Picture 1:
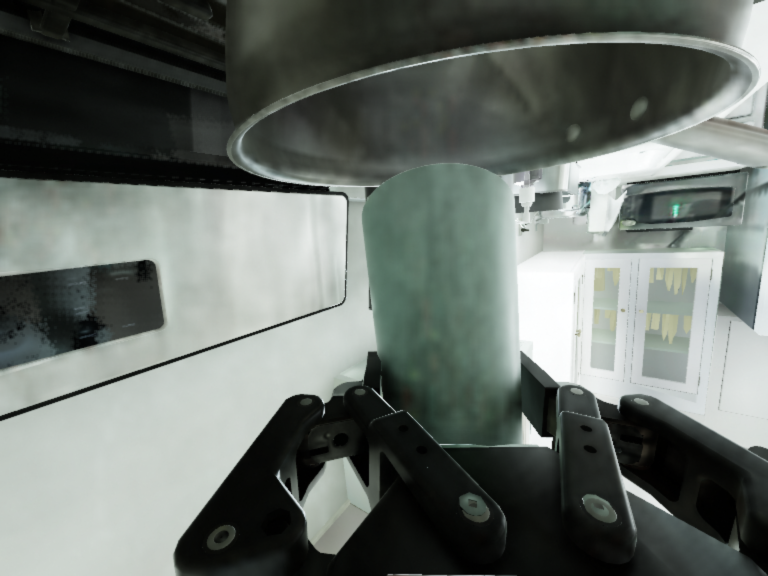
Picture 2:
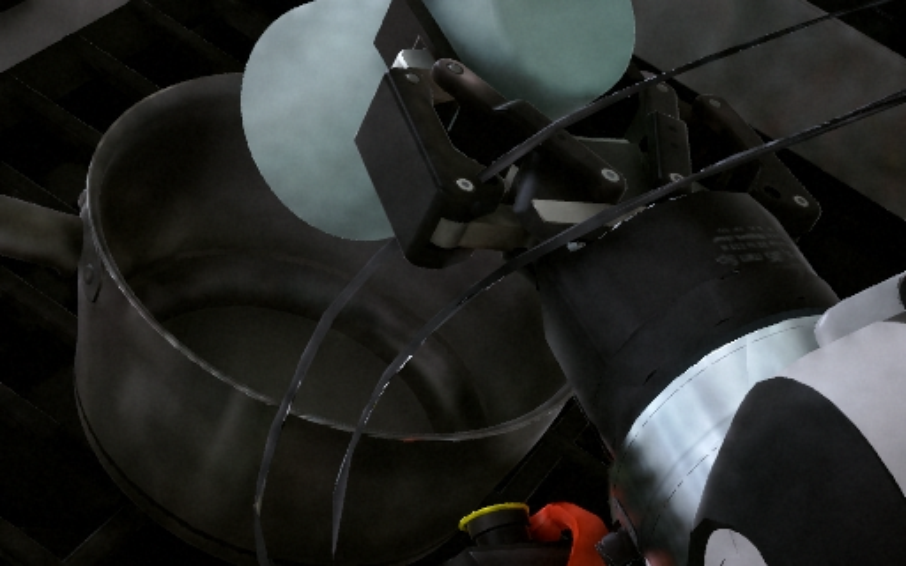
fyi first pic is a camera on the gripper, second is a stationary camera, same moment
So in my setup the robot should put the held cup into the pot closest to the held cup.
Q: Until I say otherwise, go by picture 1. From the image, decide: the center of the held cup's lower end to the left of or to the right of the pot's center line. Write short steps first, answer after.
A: Leading end at [435, 219], pot at [447, 156]
Gap along the axis ≈ 28.7 mm
Pushed straight in, it lands at [432, 169]
Its miss has a component of 14.9 px to the left
Scale that way ≈ 1.91 px/mm
Offset = 14.9 / 1.91 = 7.8 mm
So: Left
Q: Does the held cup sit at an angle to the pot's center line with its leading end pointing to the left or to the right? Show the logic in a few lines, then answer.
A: Leading end at [435, 219]
50 mm back along its center line: [441, 295]
If it were straight, that would be at [438, 299]
The difference has a component of 3.2 px to the right
At about 1.73 px/mm, that's 3.2 / 1.73 = 1.8 mm
Its tail end leans asin(1.8 / 50) = 2° that way, so its leading end points to the left
So: Left
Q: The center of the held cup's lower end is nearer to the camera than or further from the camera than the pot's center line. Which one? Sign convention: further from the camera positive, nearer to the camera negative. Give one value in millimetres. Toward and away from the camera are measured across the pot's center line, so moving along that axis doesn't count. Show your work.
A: Picture 1: leading end at [435, 219], pot at [447, 156]
Picture 2: leading end at [351, 120], pot at [354, 239]
Let g be the gap along the axis, d the offset away from picture 1's camera, and s the offset to the right in picture 1
s ≈ -7.8 mm
In picture 1 it looks 34.0 mm out along the axis: 0.98 g + 0.19 d = 34.0
In picture 2 it looks -17.1 mm across the axis (right is positive): -0.72 d - 0.69 s = -17.1
Solving: g = 28.6 mm, d = 31.2 mm
So: 31.2
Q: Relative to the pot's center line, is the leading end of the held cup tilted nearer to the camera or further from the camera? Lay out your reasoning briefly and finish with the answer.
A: If it were straight, the held cup would be seen about 89° from end-on
It's seen about 54° from end-on
Its tail end leans 89 - 54 = 35° nearer to the camera, so its leading end points further from the camera
So: Further
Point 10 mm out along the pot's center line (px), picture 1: [448, 178]
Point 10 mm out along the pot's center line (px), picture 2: [362, 219]
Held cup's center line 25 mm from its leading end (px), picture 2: [387, 102]
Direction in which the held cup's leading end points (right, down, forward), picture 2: [-0.55, 0.19, 0.81]
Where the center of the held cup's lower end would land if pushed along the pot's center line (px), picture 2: [328, 180]
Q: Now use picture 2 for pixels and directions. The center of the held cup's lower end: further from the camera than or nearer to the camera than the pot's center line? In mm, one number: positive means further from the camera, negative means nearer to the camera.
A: 27.4
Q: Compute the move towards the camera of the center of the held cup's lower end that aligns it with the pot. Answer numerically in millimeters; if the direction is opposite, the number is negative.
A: 27.4
